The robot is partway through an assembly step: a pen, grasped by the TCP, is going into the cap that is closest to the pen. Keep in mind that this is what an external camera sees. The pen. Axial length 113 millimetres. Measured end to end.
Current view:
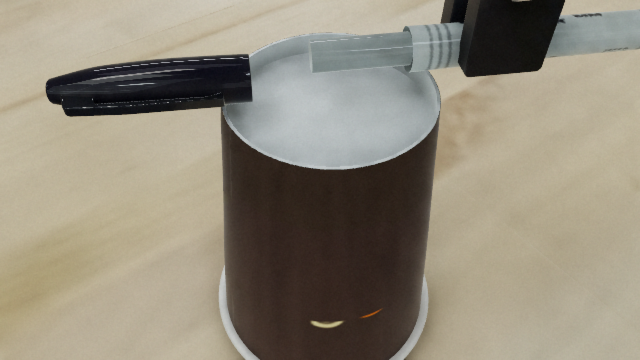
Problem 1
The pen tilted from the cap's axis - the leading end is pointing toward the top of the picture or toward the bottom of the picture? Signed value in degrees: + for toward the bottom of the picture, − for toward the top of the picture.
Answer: 1

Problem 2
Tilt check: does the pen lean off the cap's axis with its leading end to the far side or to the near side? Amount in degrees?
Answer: far side, 2 deg

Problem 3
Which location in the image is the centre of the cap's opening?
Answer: (251, 78)

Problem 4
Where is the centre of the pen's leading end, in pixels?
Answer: (310, 56)

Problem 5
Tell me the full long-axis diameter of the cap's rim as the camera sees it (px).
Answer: 39 px

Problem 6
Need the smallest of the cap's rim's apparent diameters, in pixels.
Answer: 1 px

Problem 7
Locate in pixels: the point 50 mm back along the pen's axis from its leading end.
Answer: (489, 41)

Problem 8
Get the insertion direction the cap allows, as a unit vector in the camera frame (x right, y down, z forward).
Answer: [-0.99, 0.09, -0.11]

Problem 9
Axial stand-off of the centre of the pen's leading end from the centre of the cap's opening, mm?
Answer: 16 mm

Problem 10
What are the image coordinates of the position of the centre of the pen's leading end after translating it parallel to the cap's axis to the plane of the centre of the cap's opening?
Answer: (249, 60)
